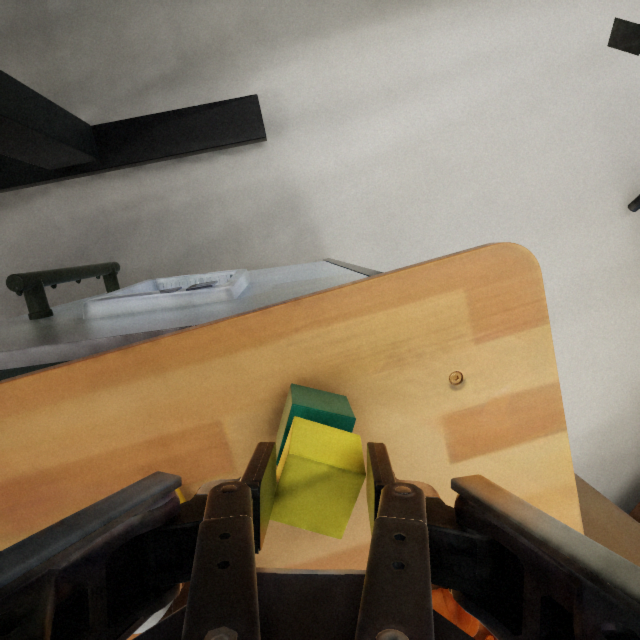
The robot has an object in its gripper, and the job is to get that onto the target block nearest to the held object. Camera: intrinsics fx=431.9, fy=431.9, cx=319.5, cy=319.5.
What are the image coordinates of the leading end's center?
(317, 454)
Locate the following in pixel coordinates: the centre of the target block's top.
(315, 442)
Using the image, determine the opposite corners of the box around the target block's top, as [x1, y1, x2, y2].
[274, 403, 357, 479]
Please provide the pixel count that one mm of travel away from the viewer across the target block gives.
2.1
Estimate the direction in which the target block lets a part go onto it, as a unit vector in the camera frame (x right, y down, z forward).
[-0.09, -0.17, 0.98]
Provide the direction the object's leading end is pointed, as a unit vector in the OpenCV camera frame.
[0.02, -0.24, 0.97]
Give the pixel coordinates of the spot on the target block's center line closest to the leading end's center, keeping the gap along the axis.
(316, 447)
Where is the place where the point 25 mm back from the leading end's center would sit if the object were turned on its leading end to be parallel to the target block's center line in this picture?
(322, 486)
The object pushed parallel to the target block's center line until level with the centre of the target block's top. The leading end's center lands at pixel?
(316, 448)
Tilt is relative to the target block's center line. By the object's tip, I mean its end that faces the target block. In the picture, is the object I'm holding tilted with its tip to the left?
No
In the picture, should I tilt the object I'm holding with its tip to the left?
Yes
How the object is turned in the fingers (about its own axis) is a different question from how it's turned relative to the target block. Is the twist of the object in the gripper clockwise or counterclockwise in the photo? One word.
clockwise
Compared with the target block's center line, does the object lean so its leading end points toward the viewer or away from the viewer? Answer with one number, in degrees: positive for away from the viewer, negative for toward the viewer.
-3
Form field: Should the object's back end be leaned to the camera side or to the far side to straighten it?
The back end should be leaned 3° to the camera side.
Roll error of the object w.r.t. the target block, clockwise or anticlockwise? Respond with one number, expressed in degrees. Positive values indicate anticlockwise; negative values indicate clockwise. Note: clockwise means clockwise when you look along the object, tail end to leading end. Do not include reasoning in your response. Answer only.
-2
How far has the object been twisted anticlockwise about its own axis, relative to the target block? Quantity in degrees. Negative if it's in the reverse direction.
-2
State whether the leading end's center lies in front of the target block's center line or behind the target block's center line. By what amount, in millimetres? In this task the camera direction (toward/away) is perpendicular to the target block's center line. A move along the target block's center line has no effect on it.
Behind, 3.1 mm
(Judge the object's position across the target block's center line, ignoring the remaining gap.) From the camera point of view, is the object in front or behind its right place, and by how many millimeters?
Behind, 3.1 mm
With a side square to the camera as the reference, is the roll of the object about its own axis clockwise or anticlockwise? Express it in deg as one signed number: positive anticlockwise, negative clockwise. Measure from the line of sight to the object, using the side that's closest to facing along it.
-15
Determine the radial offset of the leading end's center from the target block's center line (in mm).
3.1 mm
